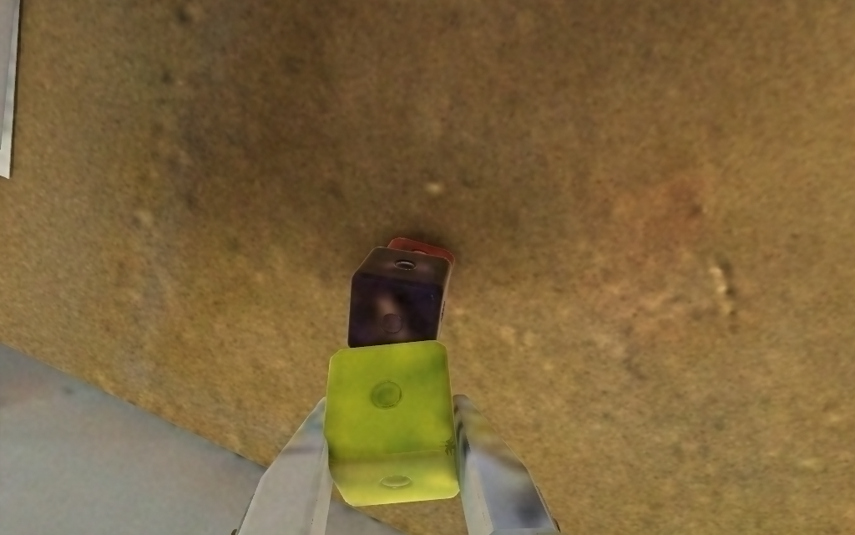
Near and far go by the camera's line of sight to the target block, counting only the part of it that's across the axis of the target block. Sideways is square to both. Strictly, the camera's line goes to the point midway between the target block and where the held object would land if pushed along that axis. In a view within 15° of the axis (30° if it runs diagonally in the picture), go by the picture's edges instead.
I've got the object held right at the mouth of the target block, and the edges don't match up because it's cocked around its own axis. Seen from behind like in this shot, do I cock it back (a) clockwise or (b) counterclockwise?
a
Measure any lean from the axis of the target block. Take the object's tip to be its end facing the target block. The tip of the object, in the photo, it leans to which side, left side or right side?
left
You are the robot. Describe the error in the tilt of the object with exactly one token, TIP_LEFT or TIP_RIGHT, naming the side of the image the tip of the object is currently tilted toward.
TIP_LEFT
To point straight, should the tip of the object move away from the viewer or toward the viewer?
away
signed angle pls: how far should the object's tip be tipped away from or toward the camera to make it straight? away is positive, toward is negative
+19°
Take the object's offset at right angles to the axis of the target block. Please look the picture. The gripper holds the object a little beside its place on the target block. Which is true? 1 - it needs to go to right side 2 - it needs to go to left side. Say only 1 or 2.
2
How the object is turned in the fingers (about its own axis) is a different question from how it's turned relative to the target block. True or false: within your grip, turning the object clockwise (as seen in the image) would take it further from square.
False
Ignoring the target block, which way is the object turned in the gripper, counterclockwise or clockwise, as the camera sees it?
It's turned counterclockwise in the gripper.
